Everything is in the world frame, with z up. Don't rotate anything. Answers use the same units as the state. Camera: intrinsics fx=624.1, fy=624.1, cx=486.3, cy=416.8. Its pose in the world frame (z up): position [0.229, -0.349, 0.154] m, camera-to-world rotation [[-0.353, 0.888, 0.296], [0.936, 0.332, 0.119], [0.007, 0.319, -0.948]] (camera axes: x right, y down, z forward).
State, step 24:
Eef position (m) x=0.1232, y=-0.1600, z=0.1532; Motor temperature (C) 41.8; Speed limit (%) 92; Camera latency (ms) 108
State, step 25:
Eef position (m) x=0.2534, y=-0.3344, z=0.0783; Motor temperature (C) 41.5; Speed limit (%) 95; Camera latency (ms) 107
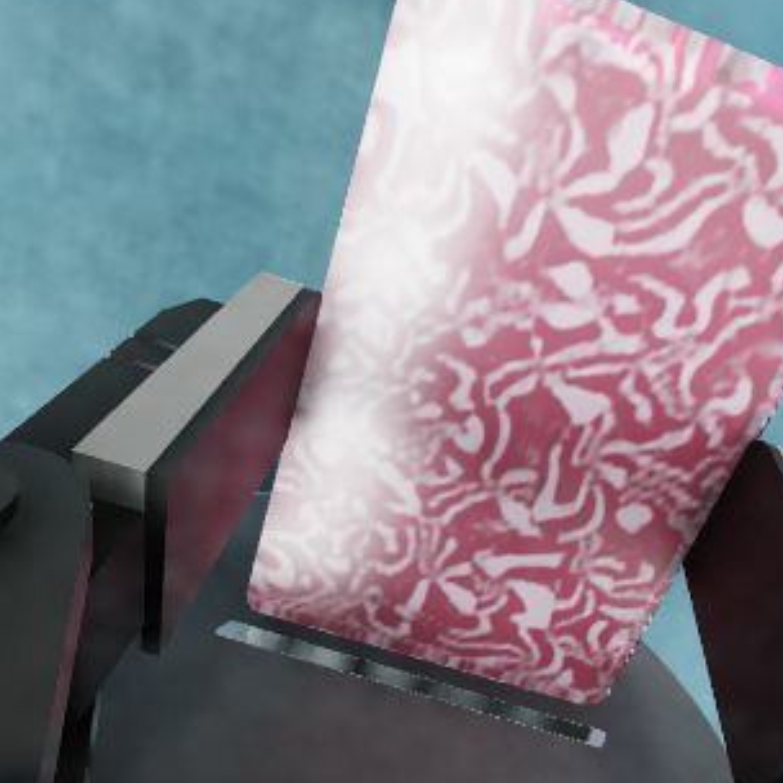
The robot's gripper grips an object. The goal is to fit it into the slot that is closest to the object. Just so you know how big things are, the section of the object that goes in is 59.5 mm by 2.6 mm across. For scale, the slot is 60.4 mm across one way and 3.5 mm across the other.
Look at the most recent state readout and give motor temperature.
41.5 C
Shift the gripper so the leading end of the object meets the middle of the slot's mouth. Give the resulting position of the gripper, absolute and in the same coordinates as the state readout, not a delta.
x=0.2584, y=-0.3342, z=0.0782
